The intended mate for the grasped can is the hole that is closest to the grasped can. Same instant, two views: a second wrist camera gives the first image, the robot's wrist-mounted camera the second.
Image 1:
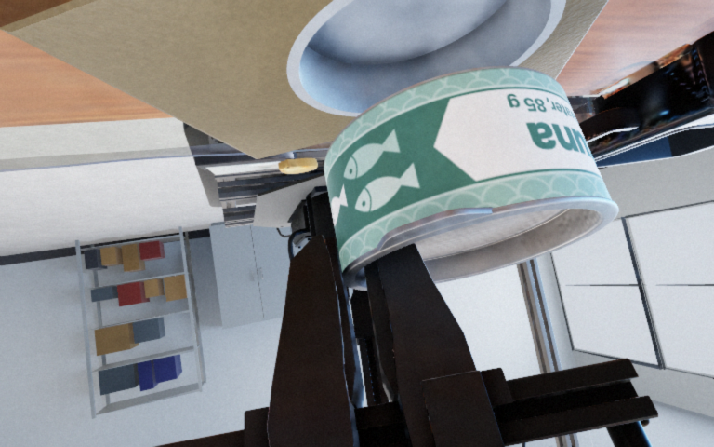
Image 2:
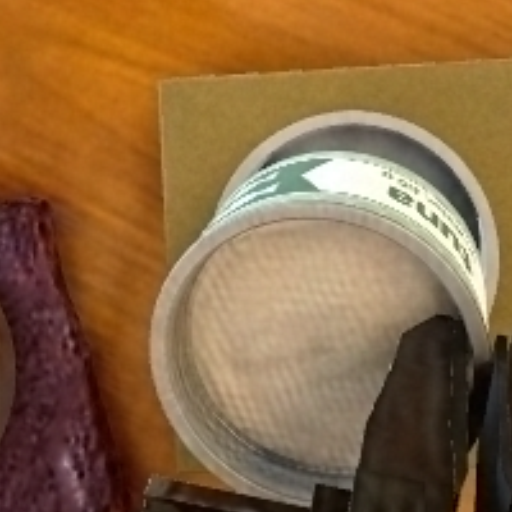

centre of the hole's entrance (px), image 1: (418, 60)
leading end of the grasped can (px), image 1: (437, 147)
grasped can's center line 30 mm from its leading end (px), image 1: (468, 250)
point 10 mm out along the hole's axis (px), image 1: (425, 93)
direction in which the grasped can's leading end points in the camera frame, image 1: [-0.19, -0.92, 0.33]
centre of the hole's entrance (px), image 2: (352, 257)
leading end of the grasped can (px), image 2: (341, 285)
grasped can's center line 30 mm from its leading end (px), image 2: (317, 363)
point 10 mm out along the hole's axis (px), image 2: (349, 267)
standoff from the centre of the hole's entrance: 0.0259 m
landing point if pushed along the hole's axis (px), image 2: (350, 257)
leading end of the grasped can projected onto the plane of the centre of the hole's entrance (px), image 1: (419, 60)
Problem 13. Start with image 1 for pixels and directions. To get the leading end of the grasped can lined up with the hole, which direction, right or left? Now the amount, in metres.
left, 0.0004 m
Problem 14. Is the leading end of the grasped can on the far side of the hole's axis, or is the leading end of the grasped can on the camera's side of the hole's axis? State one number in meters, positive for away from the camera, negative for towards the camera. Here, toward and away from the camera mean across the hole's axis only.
0.0002
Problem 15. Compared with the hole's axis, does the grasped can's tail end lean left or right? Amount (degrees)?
right, 4 degrees
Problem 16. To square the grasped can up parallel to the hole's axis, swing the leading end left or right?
right
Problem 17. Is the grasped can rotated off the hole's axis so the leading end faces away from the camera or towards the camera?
away
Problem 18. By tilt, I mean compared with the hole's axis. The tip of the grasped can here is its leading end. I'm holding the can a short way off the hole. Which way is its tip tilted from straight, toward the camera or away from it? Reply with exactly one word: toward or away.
away
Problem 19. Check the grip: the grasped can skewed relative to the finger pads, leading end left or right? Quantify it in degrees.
left, 1 degree
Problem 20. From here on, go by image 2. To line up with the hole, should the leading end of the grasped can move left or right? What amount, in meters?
right, 0.0004 m
